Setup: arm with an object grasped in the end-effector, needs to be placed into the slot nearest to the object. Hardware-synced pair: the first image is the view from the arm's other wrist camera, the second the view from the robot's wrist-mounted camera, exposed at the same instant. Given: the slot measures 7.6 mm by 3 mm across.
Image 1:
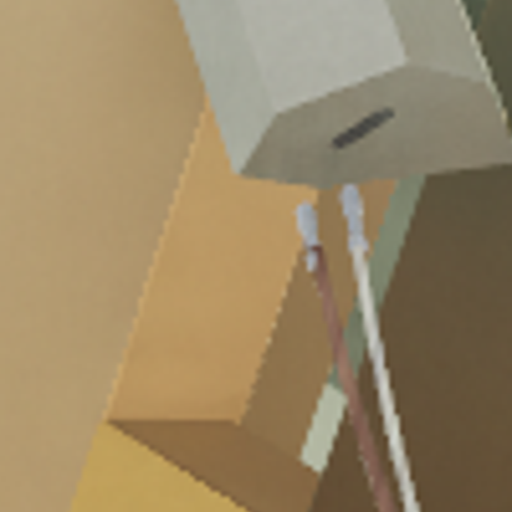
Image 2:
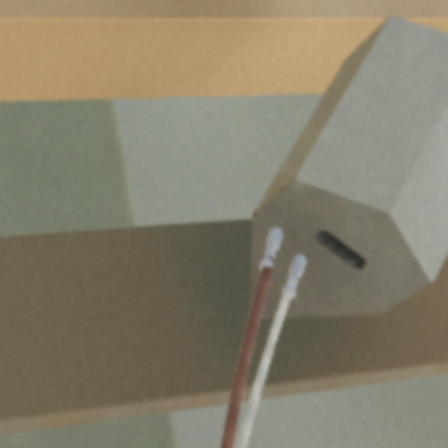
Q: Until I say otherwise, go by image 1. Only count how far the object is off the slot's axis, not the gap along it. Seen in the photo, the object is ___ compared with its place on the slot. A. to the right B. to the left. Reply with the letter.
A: B
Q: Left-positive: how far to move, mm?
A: -5.1 mm
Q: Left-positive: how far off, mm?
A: 5.1 mm
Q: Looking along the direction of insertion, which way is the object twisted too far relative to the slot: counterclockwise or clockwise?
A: clockwise
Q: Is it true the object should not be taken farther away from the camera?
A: Yes
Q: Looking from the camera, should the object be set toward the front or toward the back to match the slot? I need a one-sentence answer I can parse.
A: It should be set toward the front.
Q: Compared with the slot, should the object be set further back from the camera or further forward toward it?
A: Further forward
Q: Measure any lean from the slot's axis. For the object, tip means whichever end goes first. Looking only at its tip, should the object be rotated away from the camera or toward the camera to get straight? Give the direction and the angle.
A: Toward the camera, 19°
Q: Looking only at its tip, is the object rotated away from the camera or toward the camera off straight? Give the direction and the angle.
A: Away from the camera, 19°
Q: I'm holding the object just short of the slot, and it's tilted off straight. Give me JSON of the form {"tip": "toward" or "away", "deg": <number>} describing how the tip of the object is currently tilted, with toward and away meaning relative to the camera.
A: {"tip": "away", "deg": 19}
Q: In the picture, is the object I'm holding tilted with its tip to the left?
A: No
